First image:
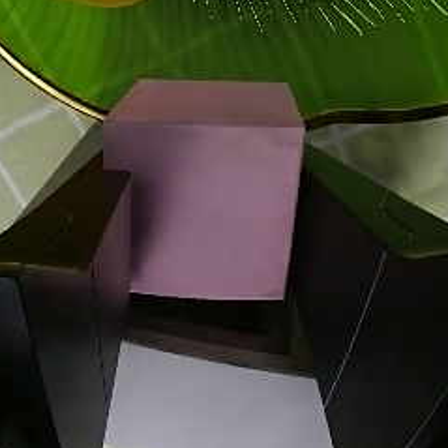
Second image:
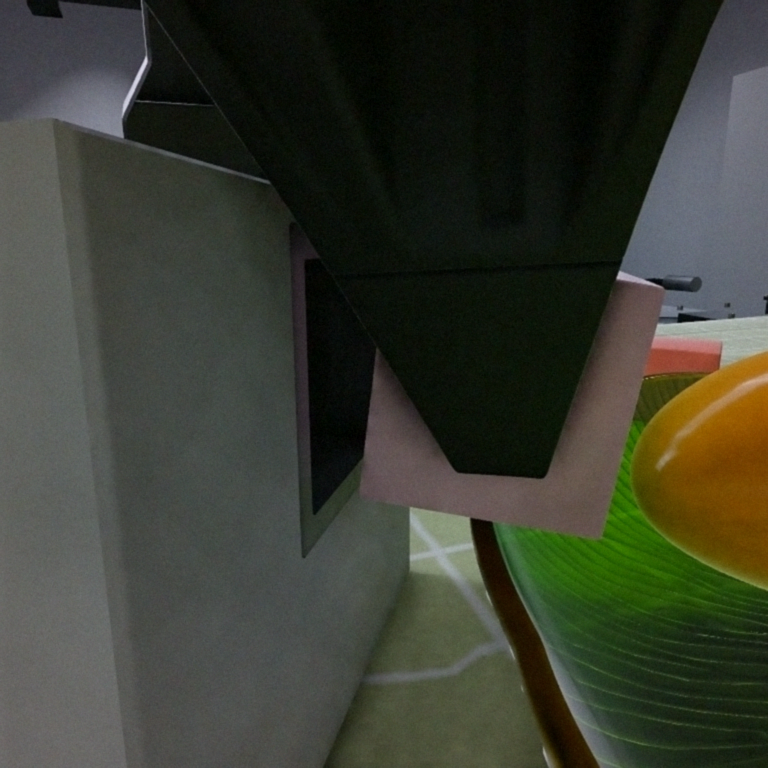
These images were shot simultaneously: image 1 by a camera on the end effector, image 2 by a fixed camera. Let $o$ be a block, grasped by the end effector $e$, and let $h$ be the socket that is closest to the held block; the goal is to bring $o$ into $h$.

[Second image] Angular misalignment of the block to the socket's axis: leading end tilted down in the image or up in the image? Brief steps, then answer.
Leading end at [384, 353]
30 mm back along its center line: [577, 383]
If it were straight, that would be at [584, 360]
The difference has a component of 22.5 px down in the image
At about 6.72 px/mm, that's 22.5 / 6.72 = 3.3 mm
Its back end leans asin(3.3 / 30) = 6° that way, so its leading end points up in the image
Answer: up
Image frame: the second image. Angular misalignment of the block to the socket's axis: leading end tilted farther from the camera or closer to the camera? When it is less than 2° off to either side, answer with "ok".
closer
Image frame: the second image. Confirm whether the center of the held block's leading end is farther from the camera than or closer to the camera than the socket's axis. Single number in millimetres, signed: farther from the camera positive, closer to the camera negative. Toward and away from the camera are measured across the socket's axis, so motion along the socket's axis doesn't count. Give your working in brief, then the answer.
The second image: leading end at [384, 353], socket at [349, 370]
The first image: leading end at [203, 253], socket at [200, 265]
Let g be the gap along the axis, d the offset away from the second image's camera, and s the offset downward in the second image
s ≈ -2.9 mm
In the second image it looks 5.5 mm out along the axis: 0.95 g + 0.32 d + 0.01 s = 5.5
In the first image it looks 0.3 mm across the axis (right is positive): -0.98 d + 0.22 s = 0.3
Solving: g = 6.1 mm, d = -1.0 mm
Answer: -1.0
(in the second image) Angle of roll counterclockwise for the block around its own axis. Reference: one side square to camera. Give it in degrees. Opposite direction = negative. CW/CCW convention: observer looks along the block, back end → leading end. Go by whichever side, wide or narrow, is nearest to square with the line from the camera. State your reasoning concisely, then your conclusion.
Across its leading end, its midline runs from [372, 454] to [398, 243]
Square to the camera, that would run from [368, 460] to [401, 245]
So it's rolled about 13° counterclockwise
Answer: 13
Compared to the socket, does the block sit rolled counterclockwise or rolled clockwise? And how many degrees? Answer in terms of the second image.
counterclockwise, 3°
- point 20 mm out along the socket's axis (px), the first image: [213, 191]
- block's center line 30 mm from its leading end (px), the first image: [207, 117]
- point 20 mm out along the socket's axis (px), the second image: [472, 375]
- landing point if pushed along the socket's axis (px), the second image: [348, 352]
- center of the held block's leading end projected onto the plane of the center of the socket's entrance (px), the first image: [199, 274]
